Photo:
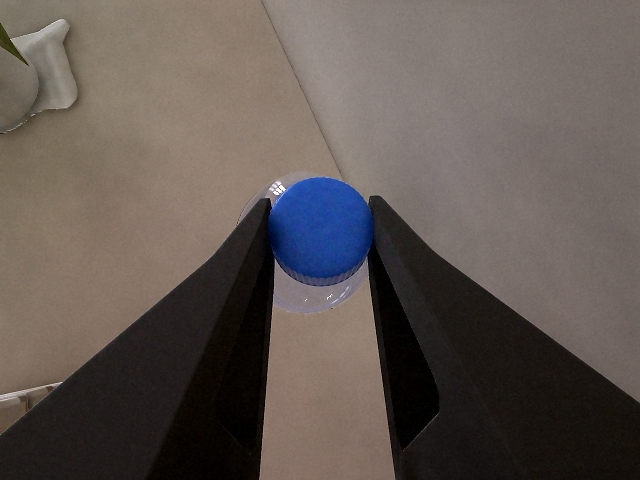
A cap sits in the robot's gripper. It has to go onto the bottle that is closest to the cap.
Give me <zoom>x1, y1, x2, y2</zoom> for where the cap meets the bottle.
<zoom>180, 180, 410, 410</zoom>
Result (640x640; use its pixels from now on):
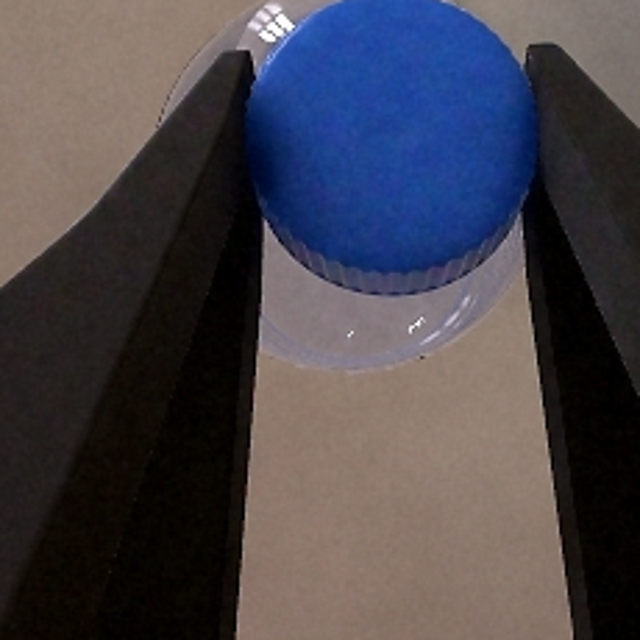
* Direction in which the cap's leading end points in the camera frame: [-0.01, 0.27, 0.96]
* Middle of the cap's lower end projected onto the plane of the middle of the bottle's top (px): x=389, y=171
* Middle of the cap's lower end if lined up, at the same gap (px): x=339, y=61

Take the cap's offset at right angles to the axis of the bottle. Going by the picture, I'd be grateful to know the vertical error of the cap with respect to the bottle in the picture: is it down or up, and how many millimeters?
Down, 11.1 mm

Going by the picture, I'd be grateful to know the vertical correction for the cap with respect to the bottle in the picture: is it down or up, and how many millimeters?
Up, 11.1 mm
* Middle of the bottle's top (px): x=341, y=78

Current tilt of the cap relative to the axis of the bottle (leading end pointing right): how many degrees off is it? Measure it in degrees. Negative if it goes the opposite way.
1
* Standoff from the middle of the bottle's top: 6.1 mm
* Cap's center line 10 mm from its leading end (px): x=391, y=132
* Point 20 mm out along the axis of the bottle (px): x=335, y=15
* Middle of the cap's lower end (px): x=390, y=160
